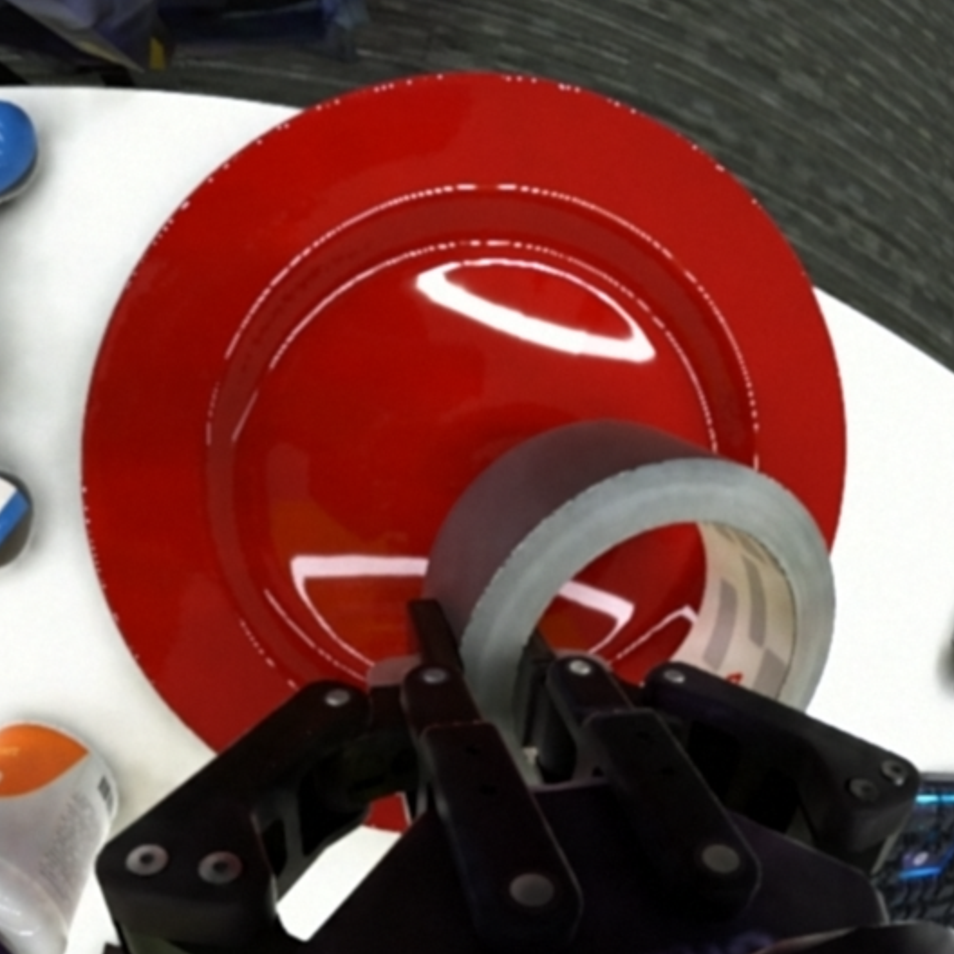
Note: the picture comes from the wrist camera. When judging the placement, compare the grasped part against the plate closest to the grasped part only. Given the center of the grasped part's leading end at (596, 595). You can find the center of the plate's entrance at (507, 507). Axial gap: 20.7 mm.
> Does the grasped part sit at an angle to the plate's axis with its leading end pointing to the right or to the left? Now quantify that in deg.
Left, 1 deg
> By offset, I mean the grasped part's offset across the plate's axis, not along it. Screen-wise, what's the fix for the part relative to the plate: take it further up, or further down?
Take it further up on the screen.
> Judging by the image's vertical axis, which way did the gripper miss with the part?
Down
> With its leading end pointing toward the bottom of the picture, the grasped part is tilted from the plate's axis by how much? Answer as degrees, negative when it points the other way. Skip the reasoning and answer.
-1
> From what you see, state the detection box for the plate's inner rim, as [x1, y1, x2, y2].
[97, 95, 829, 828]
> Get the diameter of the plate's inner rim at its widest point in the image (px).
747 px
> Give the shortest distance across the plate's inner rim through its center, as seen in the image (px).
722 px
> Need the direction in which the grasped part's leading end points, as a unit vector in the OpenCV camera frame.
[-0.07, -0.37, 0.93]
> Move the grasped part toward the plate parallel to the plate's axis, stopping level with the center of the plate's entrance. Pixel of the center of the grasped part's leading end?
(573, 571)
